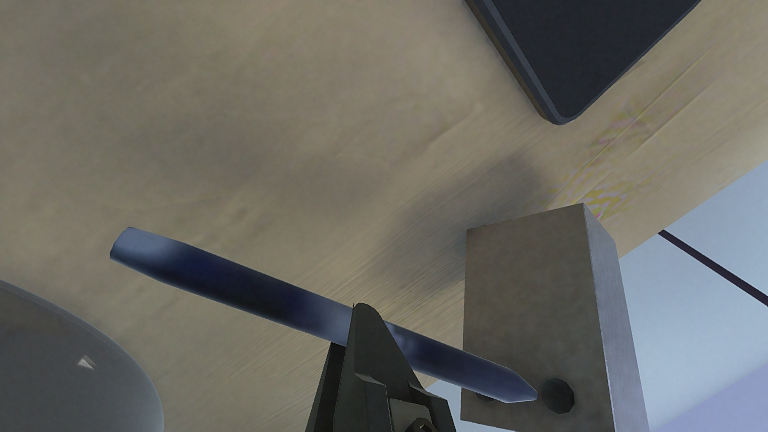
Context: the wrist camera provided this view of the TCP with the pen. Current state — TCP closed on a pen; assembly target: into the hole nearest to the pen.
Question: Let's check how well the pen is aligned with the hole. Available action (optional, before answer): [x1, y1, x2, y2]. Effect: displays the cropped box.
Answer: [460, 272, 620, 432]
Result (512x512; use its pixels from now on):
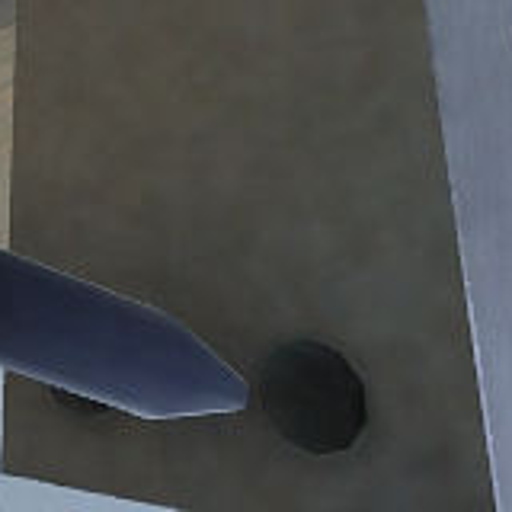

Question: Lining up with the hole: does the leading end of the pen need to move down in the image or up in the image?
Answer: Up

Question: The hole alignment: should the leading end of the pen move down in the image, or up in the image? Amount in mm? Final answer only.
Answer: Up, 1.6 mm

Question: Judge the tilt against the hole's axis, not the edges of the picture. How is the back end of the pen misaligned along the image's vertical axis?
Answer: Tilted up

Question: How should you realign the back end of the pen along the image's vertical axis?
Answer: Tilt it down

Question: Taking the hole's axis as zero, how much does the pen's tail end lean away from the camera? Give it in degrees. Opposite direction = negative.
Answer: 19

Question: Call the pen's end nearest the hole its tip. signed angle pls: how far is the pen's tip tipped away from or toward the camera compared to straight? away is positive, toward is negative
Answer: -19°

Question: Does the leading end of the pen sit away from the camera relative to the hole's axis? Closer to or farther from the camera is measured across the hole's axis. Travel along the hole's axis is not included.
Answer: Yes
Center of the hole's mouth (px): [311, 395]
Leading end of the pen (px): [237, 393]
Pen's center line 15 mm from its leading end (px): [136, 356]
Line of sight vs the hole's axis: 20°
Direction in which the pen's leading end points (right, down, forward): [0.86, 0.42, 0.28]
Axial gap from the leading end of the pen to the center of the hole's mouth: 16.7 mm
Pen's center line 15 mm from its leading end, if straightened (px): [175, 379]
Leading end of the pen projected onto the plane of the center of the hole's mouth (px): [296, 406]
